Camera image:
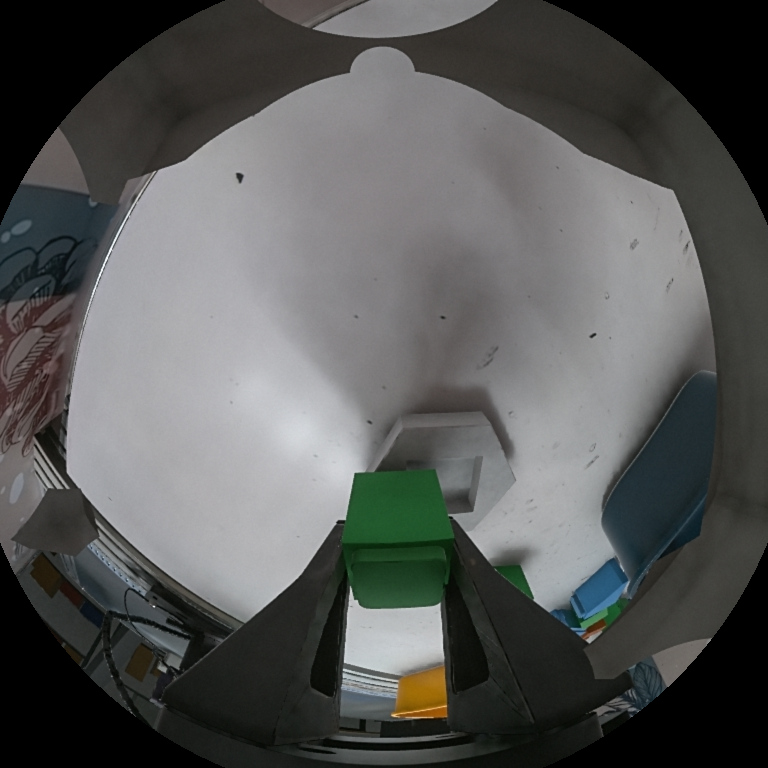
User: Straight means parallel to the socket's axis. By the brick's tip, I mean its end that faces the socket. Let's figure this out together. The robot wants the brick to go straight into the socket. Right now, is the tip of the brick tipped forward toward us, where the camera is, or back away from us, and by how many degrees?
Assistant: Back away from us, 3 degrees.
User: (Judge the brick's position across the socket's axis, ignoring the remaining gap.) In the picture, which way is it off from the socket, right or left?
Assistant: left
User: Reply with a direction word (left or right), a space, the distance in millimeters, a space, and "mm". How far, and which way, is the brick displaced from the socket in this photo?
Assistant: left 21 mm
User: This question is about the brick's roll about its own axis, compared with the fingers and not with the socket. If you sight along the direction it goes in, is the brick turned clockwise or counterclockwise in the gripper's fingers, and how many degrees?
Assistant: Counterclockwise, 2 degrees
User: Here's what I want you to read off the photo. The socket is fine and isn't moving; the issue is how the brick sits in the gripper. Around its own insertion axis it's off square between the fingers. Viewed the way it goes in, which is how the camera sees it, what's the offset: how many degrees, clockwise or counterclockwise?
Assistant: 2 degrees counterclockwise
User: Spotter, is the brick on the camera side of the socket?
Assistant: Yes
